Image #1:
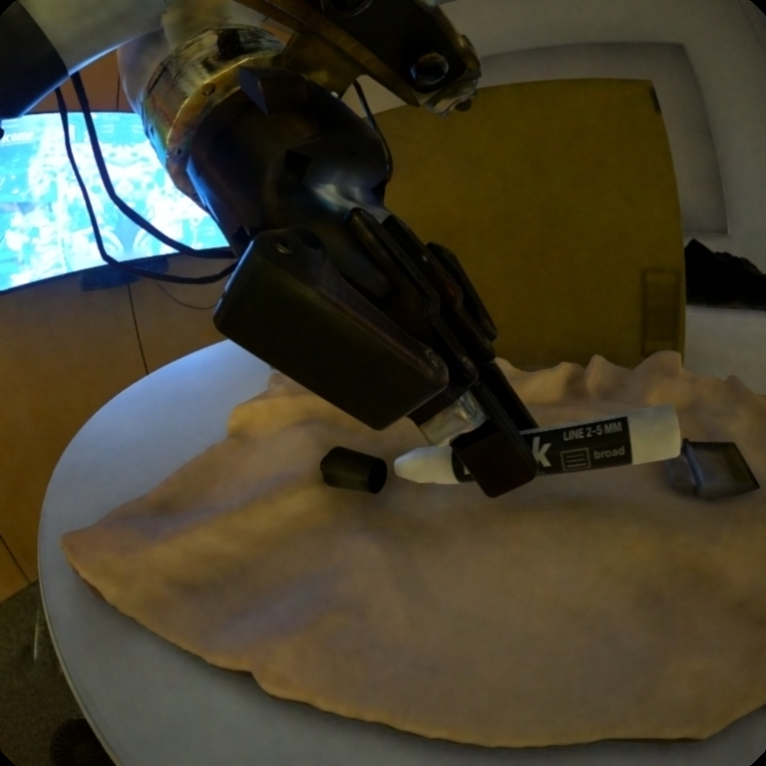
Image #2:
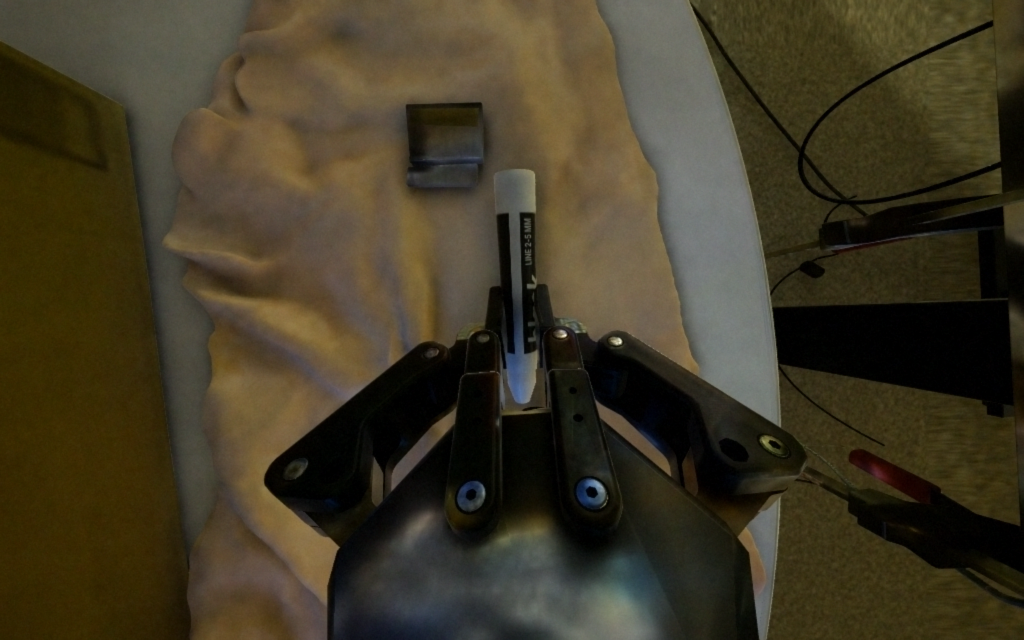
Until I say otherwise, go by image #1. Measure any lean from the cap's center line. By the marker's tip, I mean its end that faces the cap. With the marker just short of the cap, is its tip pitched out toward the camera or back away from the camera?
Back away from the camera
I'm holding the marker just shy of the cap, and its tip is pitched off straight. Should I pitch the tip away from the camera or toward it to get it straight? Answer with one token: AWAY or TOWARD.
TOWARD
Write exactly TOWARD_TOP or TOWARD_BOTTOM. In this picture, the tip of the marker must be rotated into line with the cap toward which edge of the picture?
TOWARD_TOP
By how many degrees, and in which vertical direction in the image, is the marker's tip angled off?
13° down
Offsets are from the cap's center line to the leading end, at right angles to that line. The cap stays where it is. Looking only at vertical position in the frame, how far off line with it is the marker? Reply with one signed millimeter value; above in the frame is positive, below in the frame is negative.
+5.9 mm
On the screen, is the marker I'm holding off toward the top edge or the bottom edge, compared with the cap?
top
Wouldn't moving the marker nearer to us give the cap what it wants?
Yes
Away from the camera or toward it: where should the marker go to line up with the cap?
Toward it
